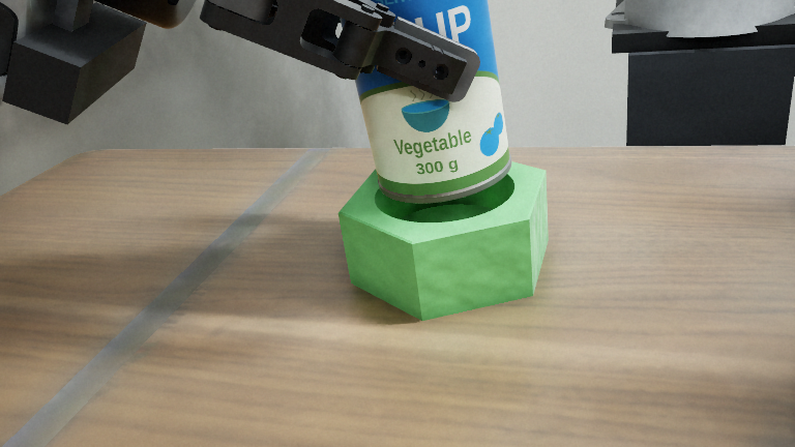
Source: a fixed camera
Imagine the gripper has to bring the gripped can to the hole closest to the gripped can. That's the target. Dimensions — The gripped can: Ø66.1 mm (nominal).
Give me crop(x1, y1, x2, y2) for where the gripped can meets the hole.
crop(230, 0, 630, 400)
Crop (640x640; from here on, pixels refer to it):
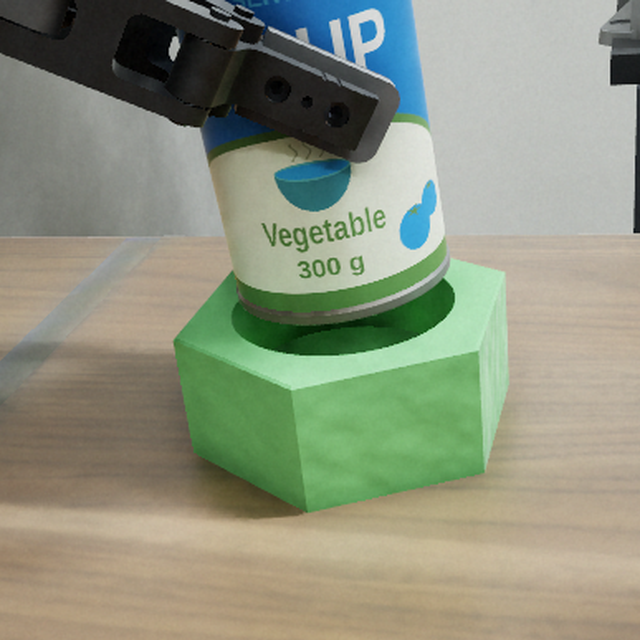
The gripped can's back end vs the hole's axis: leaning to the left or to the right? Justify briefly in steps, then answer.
Leading end at (343, 275)
50 mm back along its center line: (313, 118)
If it were straight, that would be at (326, 115)
The difference has a component of 13.4 px to the left
At about 3.49 px/mm, that's 13.4 / 3.49 = 3.8 mm
Its back end leans asin(3.8 / 50) = 4° that way, so its leading end points to the right
=> Left
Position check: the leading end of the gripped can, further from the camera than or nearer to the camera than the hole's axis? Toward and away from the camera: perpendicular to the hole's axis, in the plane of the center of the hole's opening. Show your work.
Leading end at (343, 275), hole at (341, 303)
Gap along the axis ≈ 3.7 mm
Pushed straight in, it lands at (344, 286)
Its miss has a component of 17.6 px further from the camera
Scale that way ≈ 1.34 px/mm
Offset = 17.6 / 1.34 = 13.1 mm
=> Further
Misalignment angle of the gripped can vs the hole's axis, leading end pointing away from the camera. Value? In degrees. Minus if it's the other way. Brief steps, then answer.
Leading end at (343, 275)
50 mm back along its center line: (313, 118)
If it were straight, that would be at (326, 115)
The difference has a component of 0.4 px nearer to the camera
At about 0.92 px/mm, that's 0.4 / 0.92 = 0.4 mm
Its back end leans asin(0.4 / 50) = 0° that way
=> 0
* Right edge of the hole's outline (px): (454, 291)
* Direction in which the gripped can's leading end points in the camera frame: [0.20, 0.87, 0.45]
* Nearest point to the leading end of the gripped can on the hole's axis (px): (340, 292)
